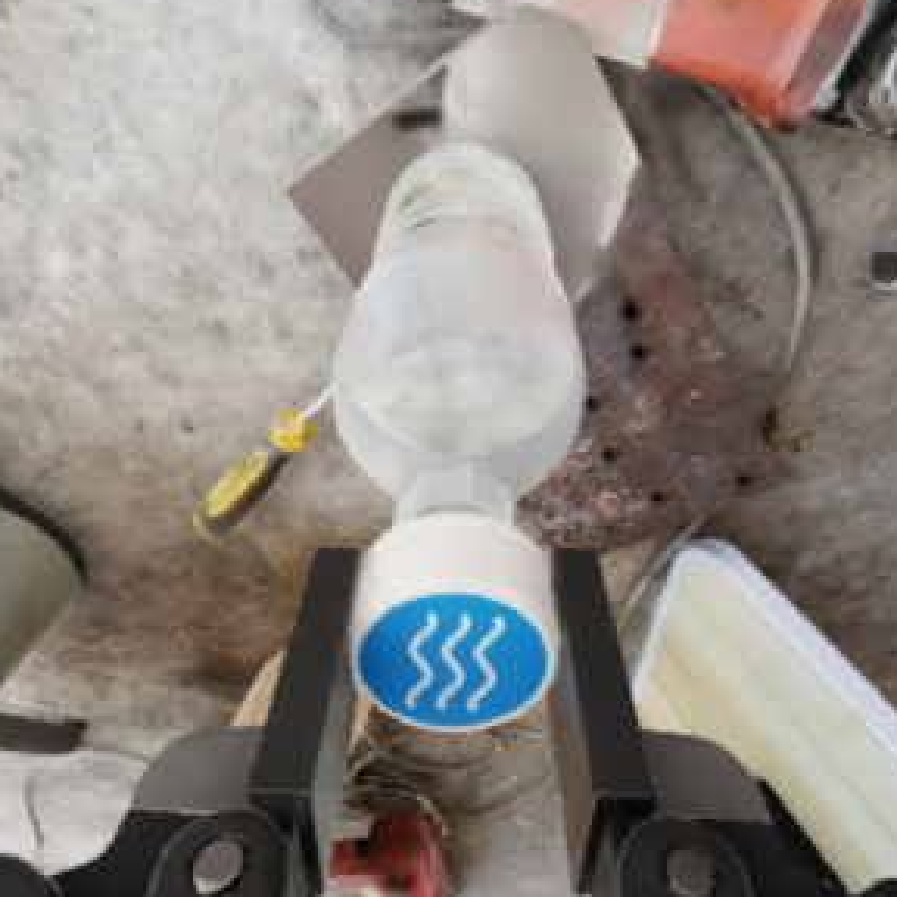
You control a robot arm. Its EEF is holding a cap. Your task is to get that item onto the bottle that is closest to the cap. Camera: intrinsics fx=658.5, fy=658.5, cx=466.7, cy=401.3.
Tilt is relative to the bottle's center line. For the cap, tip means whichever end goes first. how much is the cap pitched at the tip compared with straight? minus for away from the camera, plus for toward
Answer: -6°

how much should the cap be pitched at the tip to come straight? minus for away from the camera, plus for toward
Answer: +6°

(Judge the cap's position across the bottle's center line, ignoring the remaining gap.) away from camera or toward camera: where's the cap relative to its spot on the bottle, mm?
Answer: toward camera, 16.9 mm

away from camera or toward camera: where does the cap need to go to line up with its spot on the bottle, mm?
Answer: away from camera, 16.9 mm
